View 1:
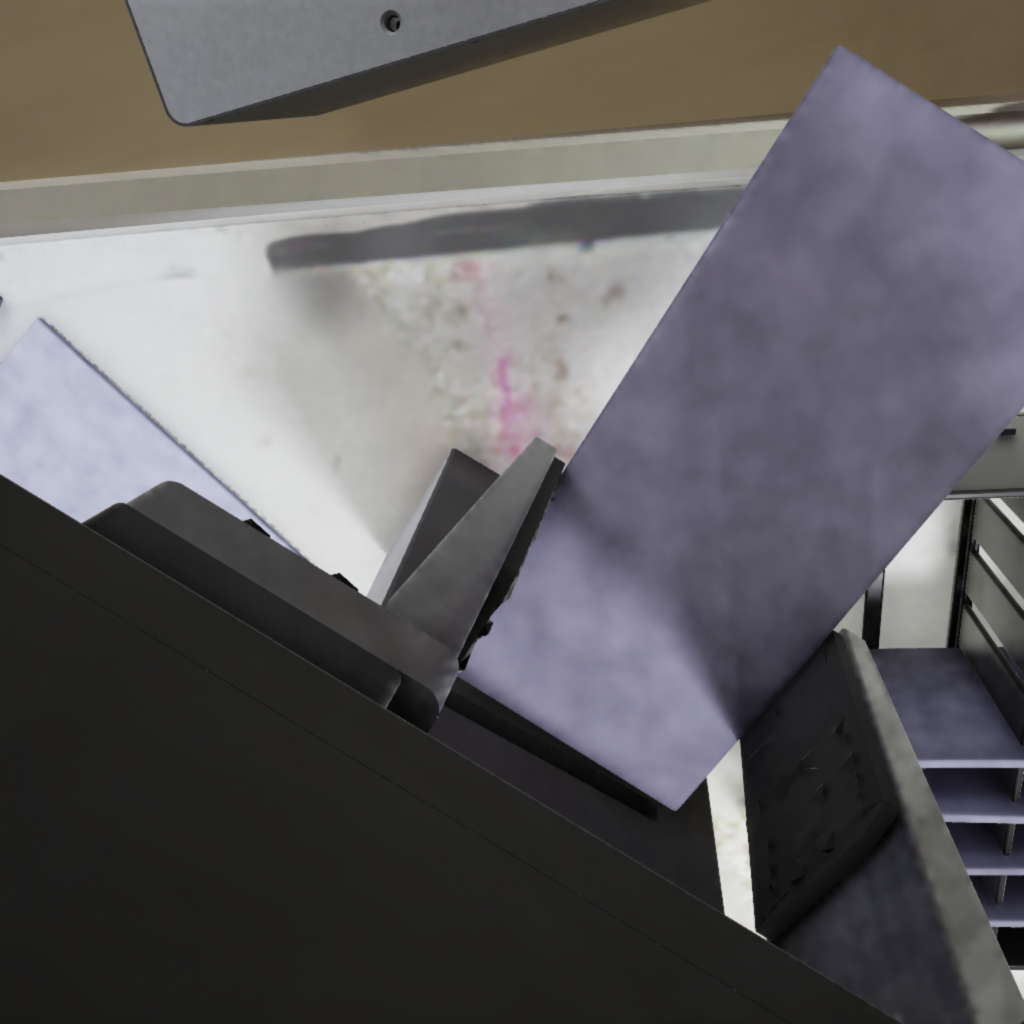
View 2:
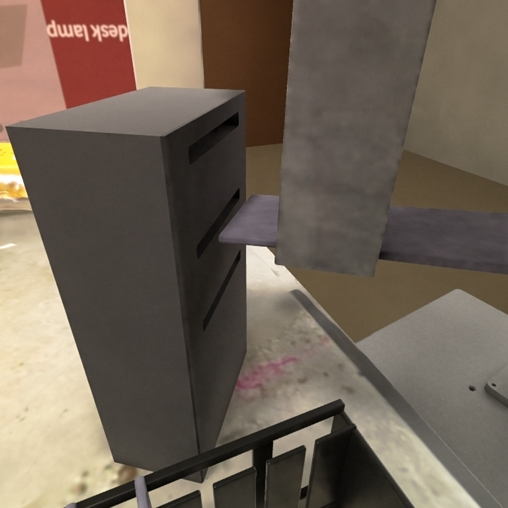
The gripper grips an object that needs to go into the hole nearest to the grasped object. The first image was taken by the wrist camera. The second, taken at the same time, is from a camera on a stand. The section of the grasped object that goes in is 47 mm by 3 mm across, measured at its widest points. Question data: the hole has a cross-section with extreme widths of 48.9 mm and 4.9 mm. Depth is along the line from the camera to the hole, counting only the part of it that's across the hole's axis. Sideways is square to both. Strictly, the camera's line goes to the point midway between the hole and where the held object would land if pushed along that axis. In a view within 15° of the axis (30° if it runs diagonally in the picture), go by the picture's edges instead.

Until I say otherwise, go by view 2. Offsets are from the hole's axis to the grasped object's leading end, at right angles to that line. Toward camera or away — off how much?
1 mm toward the camera.
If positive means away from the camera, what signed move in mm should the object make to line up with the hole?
+1 mm
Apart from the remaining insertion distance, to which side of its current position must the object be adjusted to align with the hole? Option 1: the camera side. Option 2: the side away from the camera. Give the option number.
2
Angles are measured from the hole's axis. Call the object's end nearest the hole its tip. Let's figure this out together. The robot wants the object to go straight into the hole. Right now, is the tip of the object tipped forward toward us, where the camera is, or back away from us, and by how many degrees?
Forward toward us, 1.6 degrees.
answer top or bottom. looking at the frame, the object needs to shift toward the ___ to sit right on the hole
bottom
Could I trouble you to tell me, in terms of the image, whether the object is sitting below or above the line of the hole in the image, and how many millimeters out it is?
Above, 2 mm
